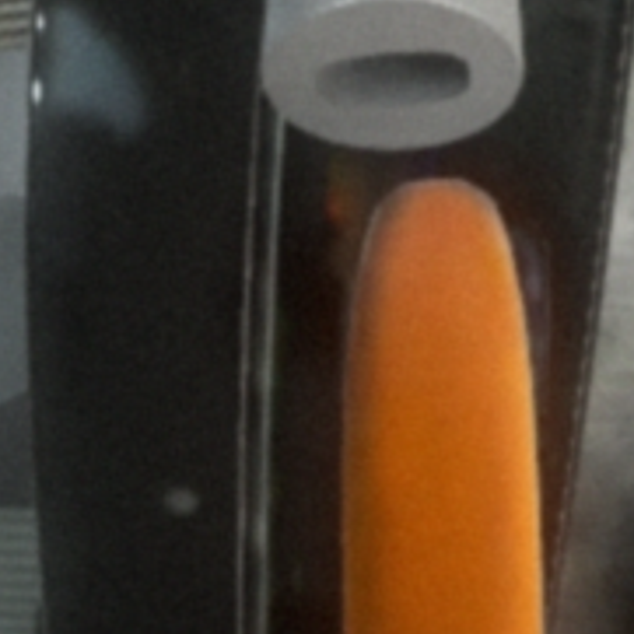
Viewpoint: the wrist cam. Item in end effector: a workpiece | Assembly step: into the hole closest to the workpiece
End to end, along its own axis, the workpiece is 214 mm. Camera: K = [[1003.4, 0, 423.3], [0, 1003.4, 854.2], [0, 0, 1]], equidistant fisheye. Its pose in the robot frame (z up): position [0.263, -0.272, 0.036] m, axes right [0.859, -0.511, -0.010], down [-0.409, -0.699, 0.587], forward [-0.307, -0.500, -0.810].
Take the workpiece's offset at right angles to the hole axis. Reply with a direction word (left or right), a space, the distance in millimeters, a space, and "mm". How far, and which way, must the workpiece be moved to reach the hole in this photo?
left 5 mm
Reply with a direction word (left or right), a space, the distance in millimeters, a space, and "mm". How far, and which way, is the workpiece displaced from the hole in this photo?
right 5 mm
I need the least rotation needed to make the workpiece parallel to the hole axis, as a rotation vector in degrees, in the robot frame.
[14, -8, 0]
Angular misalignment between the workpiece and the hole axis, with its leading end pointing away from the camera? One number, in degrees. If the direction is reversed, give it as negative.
16
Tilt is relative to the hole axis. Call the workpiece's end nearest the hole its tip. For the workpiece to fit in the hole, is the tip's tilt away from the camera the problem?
Yes
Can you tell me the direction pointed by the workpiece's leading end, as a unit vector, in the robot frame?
[0.32, 0.58, -0.75]
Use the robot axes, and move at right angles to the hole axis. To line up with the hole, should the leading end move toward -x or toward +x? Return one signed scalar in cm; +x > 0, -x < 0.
-0.4
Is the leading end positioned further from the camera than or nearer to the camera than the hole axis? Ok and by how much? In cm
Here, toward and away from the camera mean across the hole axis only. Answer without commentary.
0.0 cm
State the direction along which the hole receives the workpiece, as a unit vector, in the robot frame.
[0.42, 0.74, -0.53]
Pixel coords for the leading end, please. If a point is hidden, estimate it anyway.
[435, 196]
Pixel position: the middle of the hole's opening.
[392, 80]
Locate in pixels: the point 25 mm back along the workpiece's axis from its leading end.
[440, 361]
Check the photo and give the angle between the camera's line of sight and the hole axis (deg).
50°
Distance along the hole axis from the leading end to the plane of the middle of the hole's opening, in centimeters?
1.7 cm
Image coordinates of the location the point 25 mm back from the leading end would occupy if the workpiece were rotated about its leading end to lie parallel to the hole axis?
[438, 397]
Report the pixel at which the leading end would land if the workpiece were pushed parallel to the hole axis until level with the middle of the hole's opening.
[433, 81]
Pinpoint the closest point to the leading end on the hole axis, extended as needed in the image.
[392, 196]
